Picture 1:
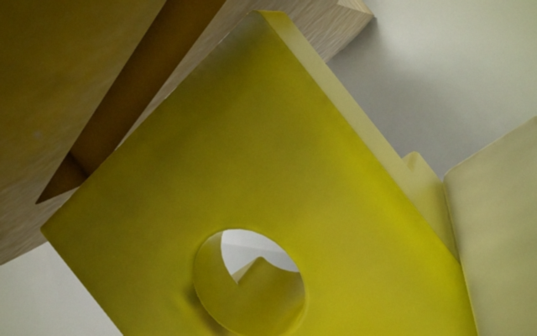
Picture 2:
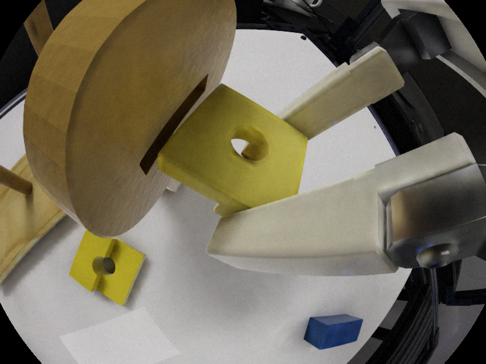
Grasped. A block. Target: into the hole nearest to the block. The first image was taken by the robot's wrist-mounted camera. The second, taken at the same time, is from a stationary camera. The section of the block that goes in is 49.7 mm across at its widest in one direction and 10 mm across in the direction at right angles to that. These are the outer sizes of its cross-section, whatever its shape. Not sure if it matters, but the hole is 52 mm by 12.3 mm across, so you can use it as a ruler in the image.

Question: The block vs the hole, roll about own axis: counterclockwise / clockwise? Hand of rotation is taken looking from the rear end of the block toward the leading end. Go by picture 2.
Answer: Clockwise

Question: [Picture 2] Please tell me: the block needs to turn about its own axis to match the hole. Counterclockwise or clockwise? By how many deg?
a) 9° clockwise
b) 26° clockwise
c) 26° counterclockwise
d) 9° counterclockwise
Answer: d

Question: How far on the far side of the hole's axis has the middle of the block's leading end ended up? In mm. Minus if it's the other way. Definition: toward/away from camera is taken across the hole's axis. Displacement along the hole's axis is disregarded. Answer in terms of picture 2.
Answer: 0

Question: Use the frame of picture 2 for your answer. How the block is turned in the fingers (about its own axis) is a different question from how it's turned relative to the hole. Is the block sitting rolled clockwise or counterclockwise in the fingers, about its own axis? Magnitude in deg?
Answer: 0°

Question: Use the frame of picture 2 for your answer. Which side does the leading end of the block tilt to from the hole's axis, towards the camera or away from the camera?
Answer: Towards

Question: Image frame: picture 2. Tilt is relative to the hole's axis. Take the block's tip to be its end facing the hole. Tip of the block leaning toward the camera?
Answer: Yes

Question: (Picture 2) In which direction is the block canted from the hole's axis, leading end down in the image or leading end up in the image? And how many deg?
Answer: 4° up

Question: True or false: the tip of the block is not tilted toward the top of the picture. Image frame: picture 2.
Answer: False
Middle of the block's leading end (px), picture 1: (147, 130)
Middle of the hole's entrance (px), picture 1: (125, 105)
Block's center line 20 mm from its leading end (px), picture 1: (235, 239)
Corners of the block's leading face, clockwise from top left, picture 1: (254, 5), (283, 7), (81, 207), (36, 230)
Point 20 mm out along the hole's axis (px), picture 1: (207, 211)
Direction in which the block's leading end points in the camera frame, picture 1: [-0.62, -0.78, 0.00]
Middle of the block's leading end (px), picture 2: (192, 117)
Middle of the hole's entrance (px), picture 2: (177, 118)
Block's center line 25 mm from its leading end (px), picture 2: (244, 148)
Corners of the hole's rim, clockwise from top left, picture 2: (208, 72), (205, 90), (146, 175), (138, 164)
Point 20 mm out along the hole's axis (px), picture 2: (220, 138)
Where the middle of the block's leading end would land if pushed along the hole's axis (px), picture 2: (180, 112)
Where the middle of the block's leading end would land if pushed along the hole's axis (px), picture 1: (123, 98)
